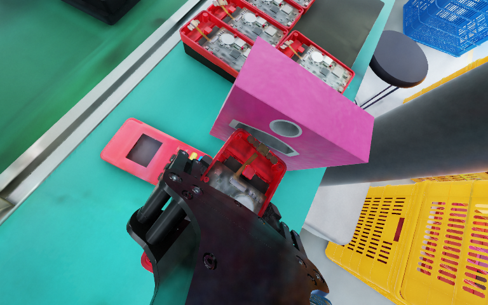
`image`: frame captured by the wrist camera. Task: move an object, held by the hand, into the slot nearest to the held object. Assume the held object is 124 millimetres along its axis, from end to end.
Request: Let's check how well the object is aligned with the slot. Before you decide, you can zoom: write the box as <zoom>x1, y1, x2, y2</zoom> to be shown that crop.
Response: <zoom>170, 90, 320, 240</zoom>
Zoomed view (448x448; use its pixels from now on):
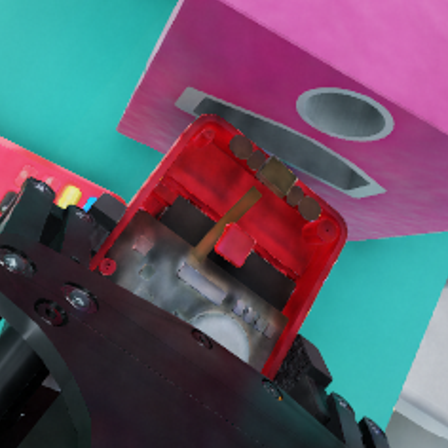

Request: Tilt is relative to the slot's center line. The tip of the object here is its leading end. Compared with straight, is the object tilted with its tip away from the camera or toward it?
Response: It's tilted with its tip away from the camera.

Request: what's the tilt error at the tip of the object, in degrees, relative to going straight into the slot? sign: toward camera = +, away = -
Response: -7°
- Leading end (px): [277, 169]
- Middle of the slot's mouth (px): [286, 145]
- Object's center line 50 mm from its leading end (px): [193, 302]
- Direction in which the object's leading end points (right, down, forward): [0.52, -0.77, 0.37]
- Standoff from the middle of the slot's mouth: 9 mm
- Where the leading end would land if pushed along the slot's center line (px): [285, 146]
